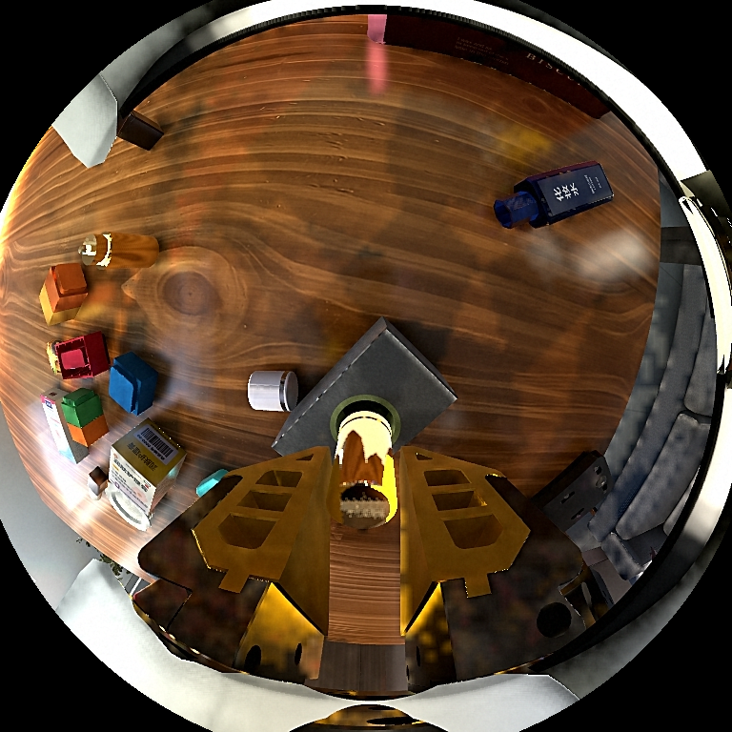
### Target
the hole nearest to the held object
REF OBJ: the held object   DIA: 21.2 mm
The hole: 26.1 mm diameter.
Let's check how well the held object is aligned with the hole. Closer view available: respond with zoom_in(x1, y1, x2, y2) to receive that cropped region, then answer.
zoom_in(250, 350, 460, 560)
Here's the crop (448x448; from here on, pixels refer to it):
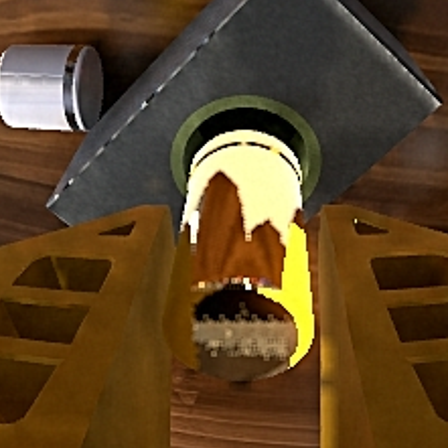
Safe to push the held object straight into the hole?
Not yet. Move the held object 2.0 mm to the far side. Then push it straight in.
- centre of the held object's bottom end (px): (245, 179)
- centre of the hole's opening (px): (245, 164)
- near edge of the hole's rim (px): (247, 107)
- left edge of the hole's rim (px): (182, 162)
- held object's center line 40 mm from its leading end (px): (238, 332)
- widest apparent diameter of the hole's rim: 126 px
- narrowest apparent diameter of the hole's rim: 108 px
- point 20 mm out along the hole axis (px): (244, 220)
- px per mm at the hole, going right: 4.8
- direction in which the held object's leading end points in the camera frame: [0.02, -0.31, 0.95]
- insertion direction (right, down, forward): [0.01, -0.30, 0.96]
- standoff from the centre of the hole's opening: 9.0 mm
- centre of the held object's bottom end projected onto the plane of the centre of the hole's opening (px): (246, 156)
